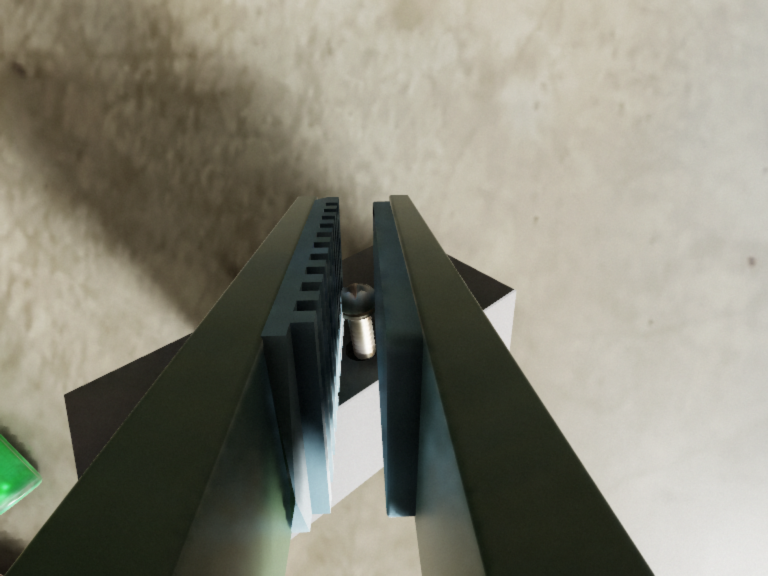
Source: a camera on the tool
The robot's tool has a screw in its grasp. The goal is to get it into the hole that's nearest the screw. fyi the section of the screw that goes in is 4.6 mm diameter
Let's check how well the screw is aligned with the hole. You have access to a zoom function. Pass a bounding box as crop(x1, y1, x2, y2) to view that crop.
crop(300, 260, 430, 390)
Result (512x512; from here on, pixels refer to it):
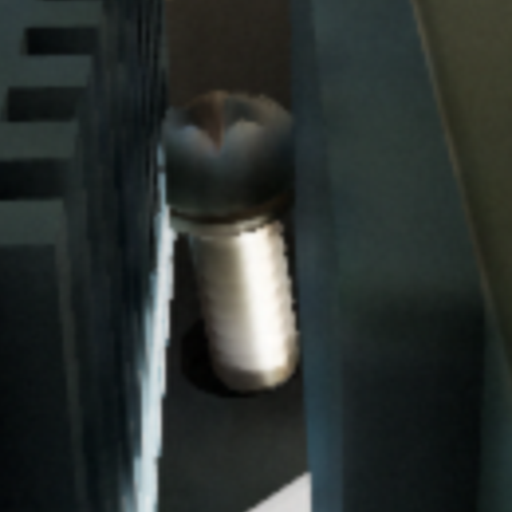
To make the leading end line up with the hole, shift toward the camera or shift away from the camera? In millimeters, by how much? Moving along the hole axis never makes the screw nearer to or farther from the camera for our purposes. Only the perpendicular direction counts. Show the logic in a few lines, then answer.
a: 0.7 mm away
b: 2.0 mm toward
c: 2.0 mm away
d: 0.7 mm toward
Leading end at x=256, y=364, hole at x=244, y=348
Gap along the axis ≈ 0.6 mm
Pushed straight in, it lands at x=258, y=372
Its miss has a component of 26.6 px toward the camera
Scale that way ≈ 13.34 px/mm
Offset = 26.6 / 13.34 = 2.0 mm
Final answer: c
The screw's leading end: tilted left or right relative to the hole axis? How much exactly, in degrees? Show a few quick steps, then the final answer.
Leading end at x=256, y=364
10 mm back along its center line: x=232, y=219
If it were straight, that would be at x=231, y=220
The difference has a component of 2.1 px right
At about 20.41 px/mm, that's 2.1 / 20.41 = 0.1 mm
Its back end leans asin(0.1 / 10) = 1° that way, so its leading end points left
Final answer: left, 1°
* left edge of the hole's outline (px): x=177, y=361
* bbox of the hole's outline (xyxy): [177, 301, 311, 398]
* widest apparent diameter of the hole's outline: 135 px
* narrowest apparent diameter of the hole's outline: 94 px
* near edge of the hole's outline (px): x=253, y=397
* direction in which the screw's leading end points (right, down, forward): [0.09, 0.80, 0.59]
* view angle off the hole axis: 46°
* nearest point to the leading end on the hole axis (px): x=242, y=339
